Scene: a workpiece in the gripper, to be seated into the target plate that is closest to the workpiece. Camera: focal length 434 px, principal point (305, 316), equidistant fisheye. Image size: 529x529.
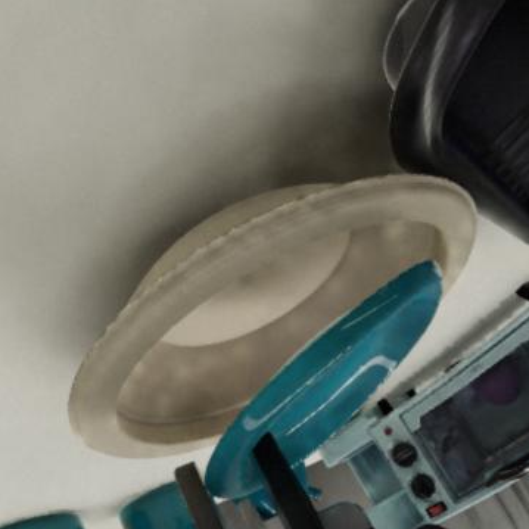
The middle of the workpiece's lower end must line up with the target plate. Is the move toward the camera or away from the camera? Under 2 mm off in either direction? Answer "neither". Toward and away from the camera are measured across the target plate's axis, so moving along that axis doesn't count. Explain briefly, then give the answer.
Leading end at (316, 372), target plate at (302, 355)
Gap along the axis ≈ 11.5 mm
Pushed straight in, it lands at (299, 343)
Its miss has a component of 11.9 px toward the camera
Scale that way ≈ 0.94 px/mm
Offset = 11.9 / 0.94 = 12.7 mm
Answer: Away
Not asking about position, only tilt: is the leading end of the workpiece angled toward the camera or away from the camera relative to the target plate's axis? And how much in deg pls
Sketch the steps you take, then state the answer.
If it were straight, the workpiece would be seen about 75° from end-on
It's seen about 74° from end-on
Its tail end leans 75 - 74 = 1° toward the camera, so its leading end points away from the camera
Answer: Away, 1 deg
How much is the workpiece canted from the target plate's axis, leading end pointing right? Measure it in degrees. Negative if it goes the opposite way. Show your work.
Leading end at (316, 372)
10 mm back along its center line: (338, 394)
If it were straight, that would be at (332, 398)
The difference has a component of 7.4 px right
At about 3.21 px/mm, that's 7.4 / 3.21 = 2.3 mm
Its tail end leans asin(2.3 / 10) = 13° that way, so its leading end points left
Answer: -13
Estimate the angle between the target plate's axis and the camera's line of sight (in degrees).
72 deg
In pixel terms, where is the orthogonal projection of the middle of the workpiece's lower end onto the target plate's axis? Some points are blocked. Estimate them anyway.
(318, 382)
